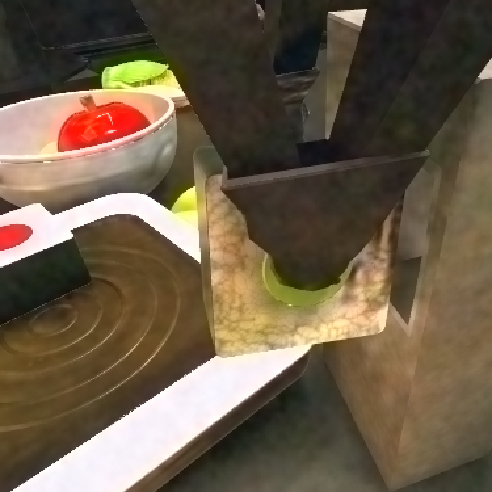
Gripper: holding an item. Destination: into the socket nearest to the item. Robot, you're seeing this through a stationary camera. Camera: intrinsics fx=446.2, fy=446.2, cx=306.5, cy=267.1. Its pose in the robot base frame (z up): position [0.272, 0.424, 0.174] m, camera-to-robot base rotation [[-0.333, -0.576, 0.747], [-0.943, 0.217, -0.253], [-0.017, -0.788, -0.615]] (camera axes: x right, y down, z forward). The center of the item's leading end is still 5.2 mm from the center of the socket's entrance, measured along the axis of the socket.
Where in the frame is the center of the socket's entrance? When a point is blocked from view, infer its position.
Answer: (393, 233)
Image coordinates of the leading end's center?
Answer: (373, 237)
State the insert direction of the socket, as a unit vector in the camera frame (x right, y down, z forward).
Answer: [0.94, -0.22, 0.25]
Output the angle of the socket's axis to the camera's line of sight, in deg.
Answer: 64
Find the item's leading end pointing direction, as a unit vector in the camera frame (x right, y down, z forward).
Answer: [0.95, -0.10, 0.29]
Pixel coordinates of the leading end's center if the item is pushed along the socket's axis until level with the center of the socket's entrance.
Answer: (393, 232)
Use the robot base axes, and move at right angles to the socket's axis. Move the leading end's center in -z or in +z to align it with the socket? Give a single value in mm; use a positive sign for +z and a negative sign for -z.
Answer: -0.1
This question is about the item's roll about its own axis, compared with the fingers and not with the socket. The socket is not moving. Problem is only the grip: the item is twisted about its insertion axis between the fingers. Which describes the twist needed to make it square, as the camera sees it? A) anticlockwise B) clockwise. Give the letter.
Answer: B
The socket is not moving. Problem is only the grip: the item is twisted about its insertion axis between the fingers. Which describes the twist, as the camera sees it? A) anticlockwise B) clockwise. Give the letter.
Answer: A
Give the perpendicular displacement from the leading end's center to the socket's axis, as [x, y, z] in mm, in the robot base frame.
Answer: [0.0, 0.0, -0.1]
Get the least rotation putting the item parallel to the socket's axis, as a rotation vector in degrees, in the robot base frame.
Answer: [-7, 0, 2]
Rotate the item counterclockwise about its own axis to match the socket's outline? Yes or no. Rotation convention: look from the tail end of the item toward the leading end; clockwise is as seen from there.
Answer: No
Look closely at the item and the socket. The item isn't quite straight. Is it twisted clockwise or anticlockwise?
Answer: anticlockwise
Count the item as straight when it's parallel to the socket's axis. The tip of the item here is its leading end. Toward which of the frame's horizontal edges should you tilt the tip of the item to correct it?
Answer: Toward the top edge
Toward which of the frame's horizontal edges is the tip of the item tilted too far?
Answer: Toward the bottom edge
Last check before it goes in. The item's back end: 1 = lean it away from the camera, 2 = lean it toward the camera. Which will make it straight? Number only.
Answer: 1
